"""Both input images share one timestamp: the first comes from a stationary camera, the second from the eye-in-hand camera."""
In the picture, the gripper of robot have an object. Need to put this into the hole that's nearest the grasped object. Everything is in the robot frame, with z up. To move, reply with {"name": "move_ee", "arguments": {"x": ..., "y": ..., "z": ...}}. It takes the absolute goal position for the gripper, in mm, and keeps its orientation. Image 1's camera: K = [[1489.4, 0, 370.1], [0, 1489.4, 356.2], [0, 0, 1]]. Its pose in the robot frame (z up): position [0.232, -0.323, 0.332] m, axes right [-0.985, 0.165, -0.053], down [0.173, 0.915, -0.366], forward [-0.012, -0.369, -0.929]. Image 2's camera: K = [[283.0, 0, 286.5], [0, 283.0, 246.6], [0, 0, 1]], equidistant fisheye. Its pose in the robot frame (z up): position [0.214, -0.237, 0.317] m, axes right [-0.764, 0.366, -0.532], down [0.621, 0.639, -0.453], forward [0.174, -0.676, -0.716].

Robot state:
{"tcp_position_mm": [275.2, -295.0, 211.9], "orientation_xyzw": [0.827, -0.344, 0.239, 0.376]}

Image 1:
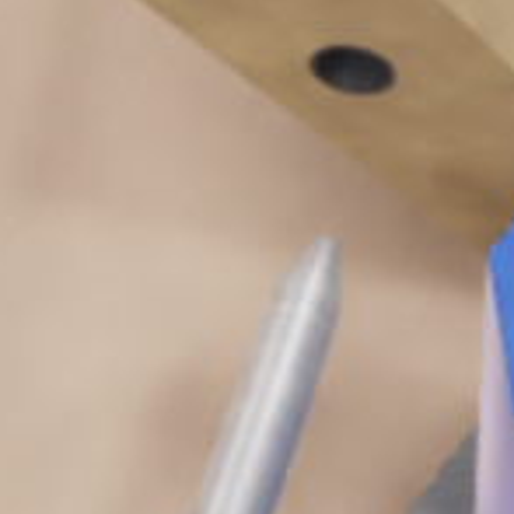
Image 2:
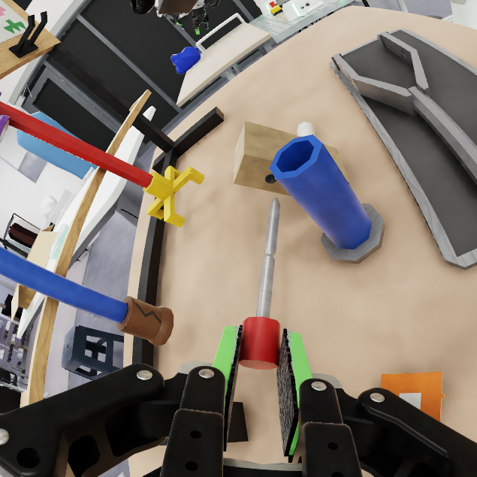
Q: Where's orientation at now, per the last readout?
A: [0.827, -0.344, 0.239, 0.376]
